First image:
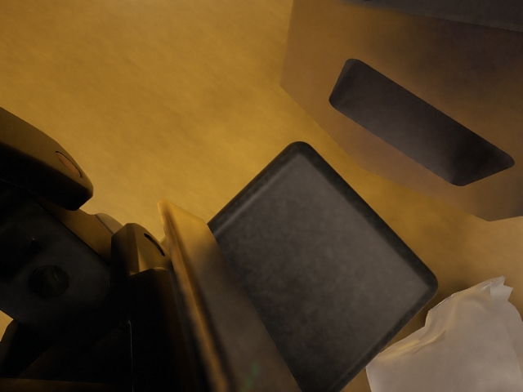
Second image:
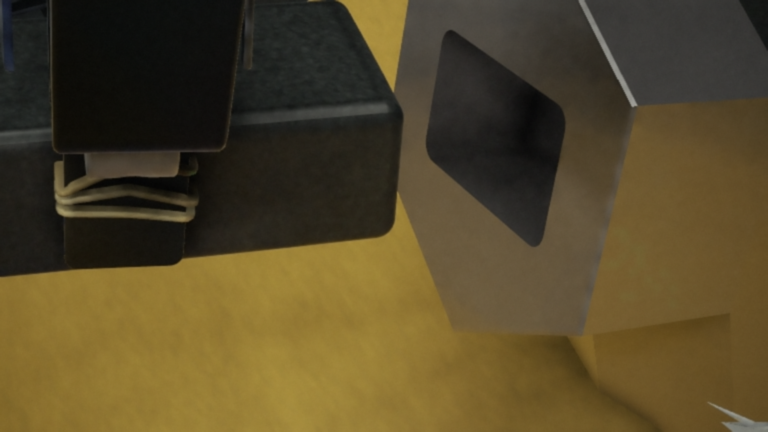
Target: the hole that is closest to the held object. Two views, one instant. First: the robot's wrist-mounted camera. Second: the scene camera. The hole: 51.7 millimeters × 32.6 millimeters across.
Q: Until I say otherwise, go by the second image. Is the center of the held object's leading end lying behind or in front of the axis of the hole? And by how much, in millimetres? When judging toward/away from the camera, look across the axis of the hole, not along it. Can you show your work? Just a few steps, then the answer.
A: The second image: leading end at (372, 113), hole at (490, 134)
The first image: leading end at (359, 208), hole at (410, 128)
Let g be the gap along the axis, d the offset away from the second image's camera, and s the offset downward in the second image
s ≈ -6.2 mm
In the second image it looks 24.4 mm out along the axis: 0.84 g + 0.54 d + 0.01 s = 24.4
In the first image it looks 0.0 mm across the axis (right is positive): -0.96 d + 0.29 s = 0.0
Solving: g = 30.3 mm, d = -1.9 mm
So: in front, 1.9 mm

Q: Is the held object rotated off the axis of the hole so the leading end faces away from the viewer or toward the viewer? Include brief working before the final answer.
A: If it were straight, the held object would be seen about 62° from end-on
It's seen about 75° from end-on
Its back end leans 75 - 62 = 13° away from the viewer, so its leading end points toward the viewer
So: toward

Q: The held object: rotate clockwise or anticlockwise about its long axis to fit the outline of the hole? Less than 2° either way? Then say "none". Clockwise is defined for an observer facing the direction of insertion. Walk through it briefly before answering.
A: Across its leading end, its midline runs from (367, 172) to (377, 51)
Matched to the hole, that would run from (369, 176) to (374, 47)
So it's rolled about 7° clockwise
So: anticlockwise

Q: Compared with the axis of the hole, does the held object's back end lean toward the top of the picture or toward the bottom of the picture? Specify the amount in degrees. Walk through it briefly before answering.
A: Leading end at (372, 113)
50 mm back along its center line: (132, 132)
If it were straight, that would be at (145, 127)
The difference has a component of 3.9 px toward the bottom of the picture
At about 5.08 px/mm, that's 3.9 / 5.08 = 0.8 mm
Its back end leans asin(0.8 / 50) = 1° that way, so its leading end points toward the top of the picture
So: down, 1°

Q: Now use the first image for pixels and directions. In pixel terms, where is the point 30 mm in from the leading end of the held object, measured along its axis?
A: (278, 287)

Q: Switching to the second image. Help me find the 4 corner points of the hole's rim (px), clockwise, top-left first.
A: (445, 24), (570, 112), (539, 253), (422, 153)

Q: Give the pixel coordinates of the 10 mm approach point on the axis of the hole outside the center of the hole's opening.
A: (451, 137)

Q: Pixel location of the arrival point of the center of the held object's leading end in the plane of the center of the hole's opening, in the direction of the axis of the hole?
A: (493, 106)

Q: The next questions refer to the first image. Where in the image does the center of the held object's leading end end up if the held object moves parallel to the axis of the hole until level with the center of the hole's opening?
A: (416, 119)
